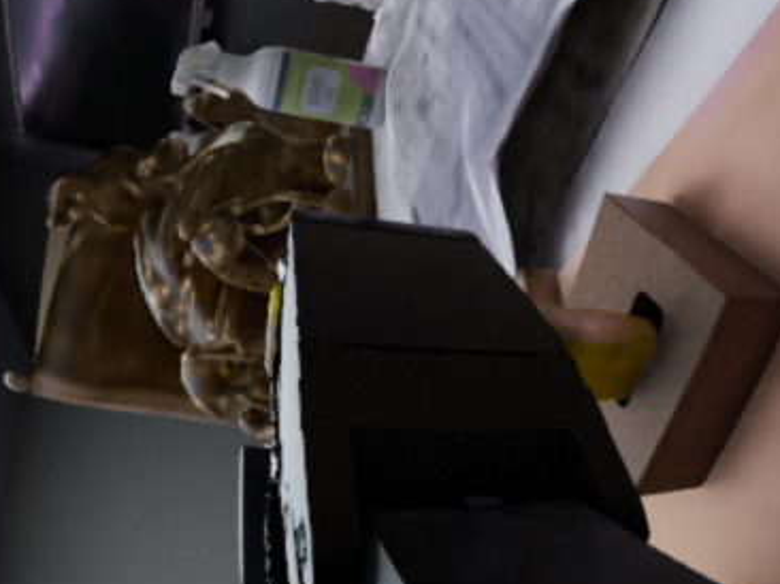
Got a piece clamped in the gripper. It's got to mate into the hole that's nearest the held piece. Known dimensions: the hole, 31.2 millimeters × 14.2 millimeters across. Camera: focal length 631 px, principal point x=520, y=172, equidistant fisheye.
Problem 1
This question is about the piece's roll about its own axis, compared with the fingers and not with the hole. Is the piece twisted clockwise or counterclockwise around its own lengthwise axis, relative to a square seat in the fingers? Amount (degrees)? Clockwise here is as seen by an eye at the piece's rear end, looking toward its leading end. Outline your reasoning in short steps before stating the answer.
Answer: Across its leading end, its midline runs from x=624, y=389 to x=656, y=325
Square in the fingers, that would run from x=628, y=396 to x=651, y=320
So it's rolled about 14° clockwise
Answer: clockwise, 14°
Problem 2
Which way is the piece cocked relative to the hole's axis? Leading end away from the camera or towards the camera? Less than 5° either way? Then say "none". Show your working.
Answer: Leading end at x=639, y=359
50 mm back along its center line: x=451, y=355
If it were straight, that would be at x=455, y=353
The difference has a component of 4.1 px away from the camera
At about 1.49 px/mm, that's 4.1 / 1.49 = 2.8 mm
Its rear end leans asin(2.8 / 50) = 3° that way, so its leading end points towards the camera
Answer: none
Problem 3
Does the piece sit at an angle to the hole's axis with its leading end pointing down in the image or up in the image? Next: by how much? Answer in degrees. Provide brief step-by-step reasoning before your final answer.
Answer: Leading end at x=639, y=359
50 mm back along its center line: x=451, y=355
If it were straight, that would be at x=455, y=353
The difference has a component of 1.9 px down in the image
At about 4.41 px/mm, that's 1.9 / 4.41 = 0.4 mm
Its rear end leans asin(0.4 / 50) = 0° that way
Answer: 0°
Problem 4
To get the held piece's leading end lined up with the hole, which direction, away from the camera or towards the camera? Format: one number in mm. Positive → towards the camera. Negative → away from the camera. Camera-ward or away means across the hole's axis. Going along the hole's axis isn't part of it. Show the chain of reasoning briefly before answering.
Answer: Leading end at x=639, y=359, hole at x=632, y=350
Gap along the axis ≈ 0.8 mm
Pushed straight in, it lands at x=642, y=359
Its miss has a component of 10.4 px towards the camera
Scale that way ≈ 2.23 px/mm
Offset = 10.4 / 2.23 = 4.7 mm
Answer: -4.7
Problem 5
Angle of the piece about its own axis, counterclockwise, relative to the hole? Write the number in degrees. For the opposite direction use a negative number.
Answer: -7
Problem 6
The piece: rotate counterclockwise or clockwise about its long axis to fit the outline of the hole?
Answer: counterclockwise
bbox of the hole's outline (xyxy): [601, 286, 666, 412]
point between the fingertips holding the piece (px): x=323, y=336
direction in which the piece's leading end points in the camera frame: [0.93, 0.13, 0.35]
